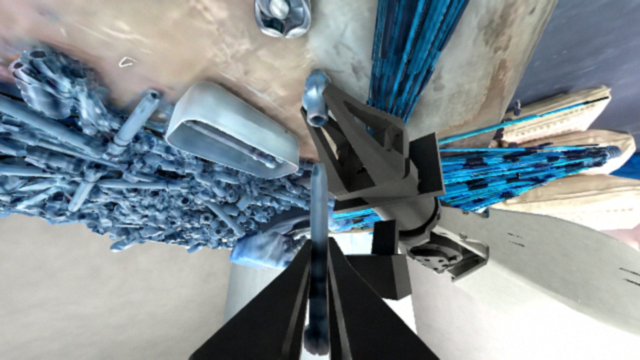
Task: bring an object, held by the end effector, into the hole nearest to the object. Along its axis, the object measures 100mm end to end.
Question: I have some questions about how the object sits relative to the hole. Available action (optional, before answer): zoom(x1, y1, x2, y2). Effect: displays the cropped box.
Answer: zoom(230, 90, 360, 220)
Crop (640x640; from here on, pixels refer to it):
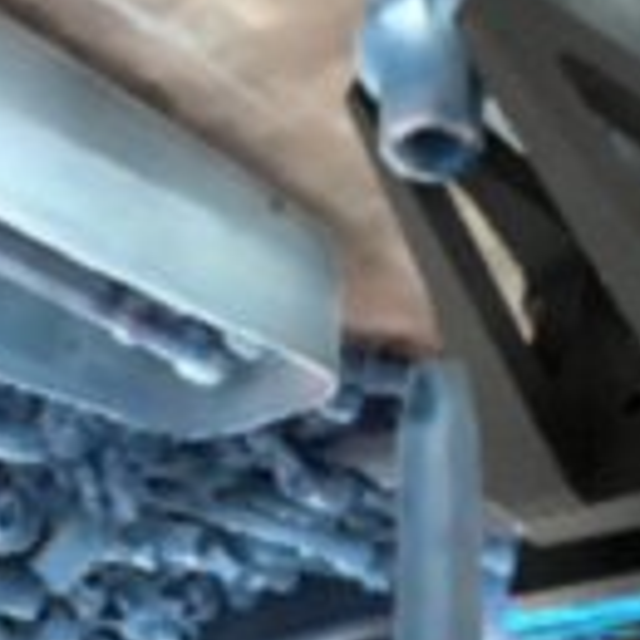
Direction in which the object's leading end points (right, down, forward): [-0.01, -0.98, 0.22]

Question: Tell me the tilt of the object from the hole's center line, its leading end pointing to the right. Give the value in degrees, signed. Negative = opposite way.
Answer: 0
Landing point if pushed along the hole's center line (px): (434, 149)

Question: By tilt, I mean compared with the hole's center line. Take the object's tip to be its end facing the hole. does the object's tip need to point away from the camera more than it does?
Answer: yes

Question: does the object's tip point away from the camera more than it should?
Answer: no
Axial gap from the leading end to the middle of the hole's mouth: 34.3 mm
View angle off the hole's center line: 52 degrees
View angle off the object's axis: 73 degrees
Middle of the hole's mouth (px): (432, 151)
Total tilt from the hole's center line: 8 degrees
